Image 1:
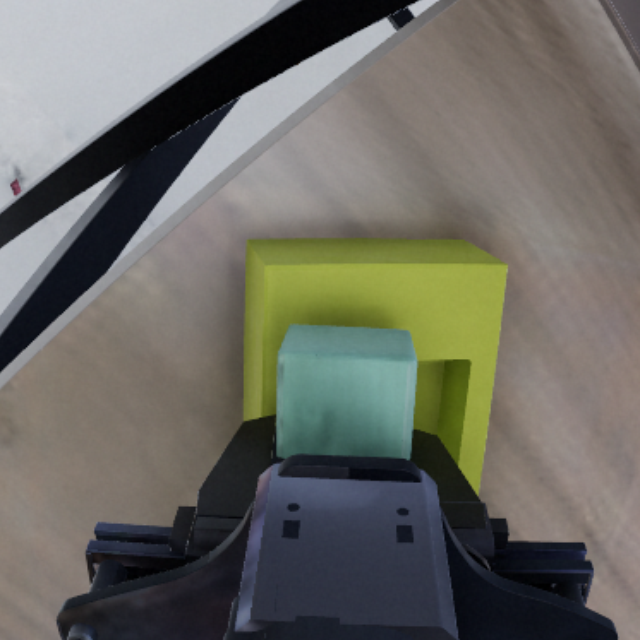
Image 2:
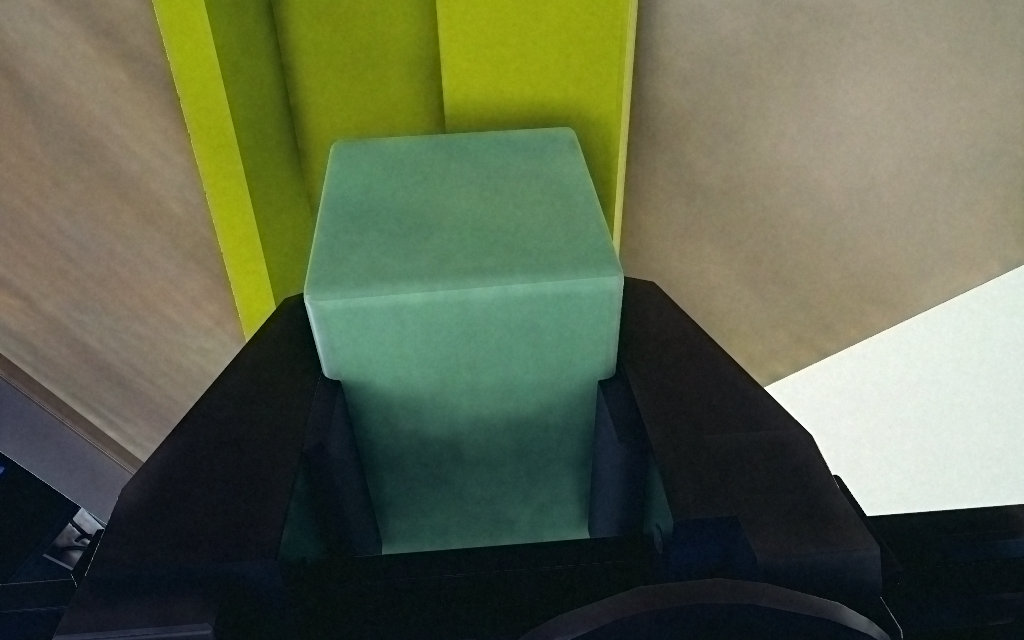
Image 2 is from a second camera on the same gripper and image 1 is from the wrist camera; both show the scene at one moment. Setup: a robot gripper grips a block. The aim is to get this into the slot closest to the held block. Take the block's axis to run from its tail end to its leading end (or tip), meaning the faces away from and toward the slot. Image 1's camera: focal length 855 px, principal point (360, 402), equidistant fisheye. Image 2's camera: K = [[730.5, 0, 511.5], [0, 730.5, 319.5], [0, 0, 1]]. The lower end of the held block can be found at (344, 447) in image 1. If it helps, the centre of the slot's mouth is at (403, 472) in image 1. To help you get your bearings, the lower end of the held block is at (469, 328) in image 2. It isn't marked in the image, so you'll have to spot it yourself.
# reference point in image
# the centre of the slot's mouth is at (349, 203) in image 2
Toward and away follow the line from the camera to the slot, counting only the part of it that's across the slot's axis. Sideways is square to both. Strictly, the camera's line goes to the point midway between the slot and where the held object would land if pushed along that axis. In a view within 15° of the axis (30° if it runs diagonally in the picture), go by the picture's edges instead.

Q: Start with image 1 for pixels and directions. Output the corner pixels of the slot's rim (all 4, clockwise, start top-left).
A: (354, 362), (471, 358), (446, 564), (340, 576)
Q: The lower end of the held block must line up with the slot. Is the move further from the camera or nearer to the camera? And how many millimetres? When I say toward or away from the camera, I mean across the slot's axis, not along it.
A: 22 mm further
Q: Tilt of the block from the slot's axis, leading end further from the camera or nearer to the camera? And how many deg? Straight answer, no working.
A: 14° further
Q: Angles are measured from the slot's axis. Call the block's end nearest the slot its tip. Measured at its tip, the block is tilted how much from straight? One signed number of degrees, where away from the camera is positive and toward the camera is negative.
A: +14°
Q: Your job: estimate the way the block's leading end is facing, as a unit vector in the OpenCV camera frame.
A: [-0.01, -0.29, 0.96]
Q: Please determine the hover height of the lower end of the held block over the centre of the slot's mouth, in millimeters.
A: 10
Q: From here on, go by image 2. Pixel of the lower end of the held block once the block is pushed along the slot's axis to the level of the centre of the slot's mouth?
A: (484, 292)
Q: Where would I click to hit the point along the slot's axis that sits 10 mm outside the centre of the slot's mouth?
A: (322, 234)
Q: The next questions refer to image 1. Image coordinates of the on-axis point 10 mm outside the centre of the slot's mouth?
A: (415, 489)
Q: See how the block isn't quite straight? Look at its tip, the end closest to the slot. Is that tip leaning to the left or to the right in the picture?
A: Right
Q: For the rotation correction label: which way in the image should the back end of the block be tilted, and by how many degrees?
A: Right, 10°
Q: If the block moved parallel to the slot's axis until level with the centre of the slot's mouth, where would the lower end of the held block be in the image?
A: (334, 431)
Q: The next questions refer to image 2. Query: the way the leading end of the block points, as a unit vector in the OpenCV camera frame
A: [-0.08, -0.65, 0.76]
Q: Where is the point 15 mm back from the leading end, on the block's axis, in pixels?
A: (473, 405)
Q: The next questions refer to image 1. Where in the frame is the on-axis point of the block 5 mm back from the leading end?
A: (344, 454)
